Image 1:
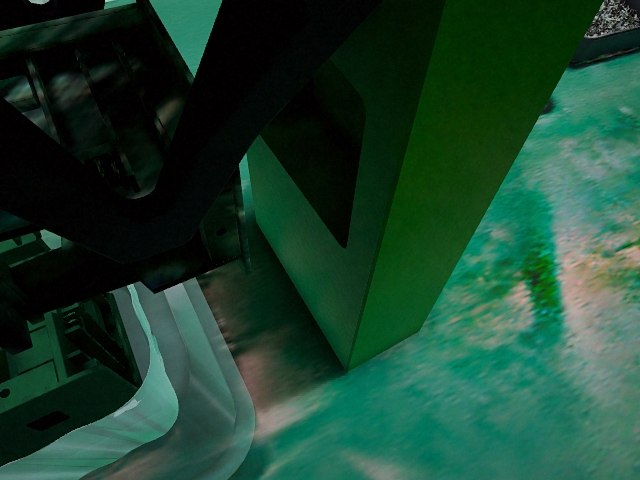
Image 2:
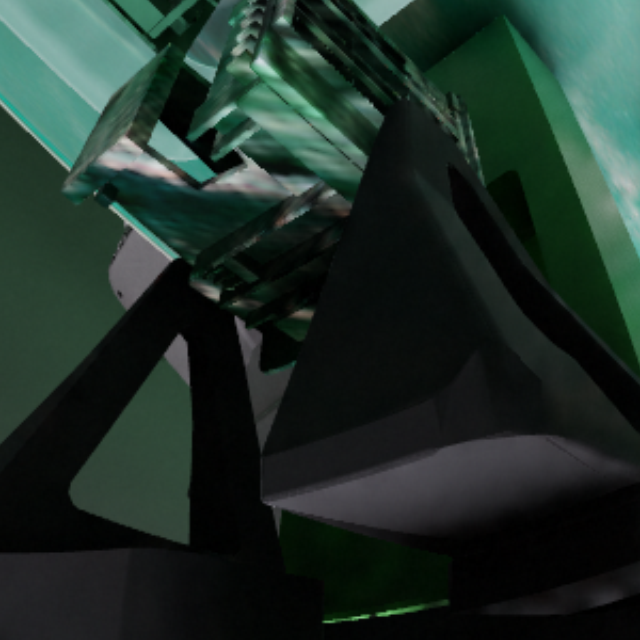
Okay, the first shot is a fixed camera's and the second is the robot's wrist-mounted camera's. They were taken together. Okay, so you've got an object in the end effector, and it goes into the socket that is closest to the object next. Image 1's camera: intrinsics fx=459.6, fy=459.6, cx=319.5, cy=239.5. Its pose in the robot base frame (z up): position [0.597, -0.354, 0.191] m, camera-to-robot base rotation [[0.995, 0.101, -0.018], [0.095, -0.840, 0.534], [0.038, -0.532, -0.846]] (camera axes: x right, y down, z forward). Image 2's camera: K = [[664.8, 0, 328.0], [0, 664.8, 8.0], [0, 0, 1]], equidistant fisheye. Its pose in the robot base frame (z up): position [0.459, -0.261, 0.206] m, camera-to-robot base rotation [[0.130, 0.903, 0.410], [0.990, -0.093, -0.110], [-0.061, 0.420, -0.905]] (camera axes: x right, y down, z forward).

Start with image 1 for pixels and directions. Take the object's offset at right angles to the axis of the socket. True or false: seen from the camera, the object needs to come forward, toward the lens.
True

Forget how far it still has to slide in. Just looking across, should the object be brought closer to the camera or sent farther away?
closer

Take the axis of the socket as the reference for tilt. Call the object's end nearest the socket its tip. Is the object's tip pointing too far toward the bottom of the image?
Yes

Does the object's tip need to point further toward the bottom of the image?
No

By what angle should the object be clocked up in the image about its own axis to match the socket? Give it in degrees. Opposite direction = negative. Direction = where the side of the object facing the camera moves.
+1

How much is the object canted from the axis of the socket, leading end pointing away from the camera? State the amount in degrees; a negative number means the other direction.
+1
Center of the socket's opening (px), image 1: (292, 112)
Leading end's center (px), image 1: (200, 144)
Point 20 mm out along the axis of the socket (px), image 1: (222, 137)
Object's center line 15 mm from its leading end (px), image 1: (142, 162)
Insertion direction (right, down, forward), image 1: [0.87, -0.40, 0.29]
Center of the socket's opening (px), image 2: (426, 311)
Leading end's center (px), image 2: (369, 238)
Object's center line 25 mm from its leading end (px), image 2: (289, 172)
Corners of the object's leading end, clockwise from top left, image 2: (283, 213), (464, 93), (505, 273), (260, 390)
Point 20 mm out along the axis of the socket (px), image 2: (370, 268)
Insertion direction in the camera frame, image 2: [0.68, 0.68, 0.27]
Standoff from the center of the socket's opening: 25 mm
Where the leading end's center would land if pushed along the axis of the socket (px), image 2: (438, 293)
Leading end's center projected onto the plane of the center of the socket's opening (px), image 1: (285, 113)

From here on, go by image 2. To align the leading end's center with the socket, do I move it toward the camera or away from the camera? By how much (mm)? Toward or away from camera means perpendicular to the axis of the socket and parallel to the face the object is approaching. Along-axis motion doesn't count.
1 mm toward

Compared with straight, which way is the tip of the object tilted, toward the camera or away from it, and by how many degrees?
Away from the camera, 2°

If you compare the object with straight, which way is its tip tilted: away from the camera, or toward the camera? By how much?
Away from the camera, 2 degrees
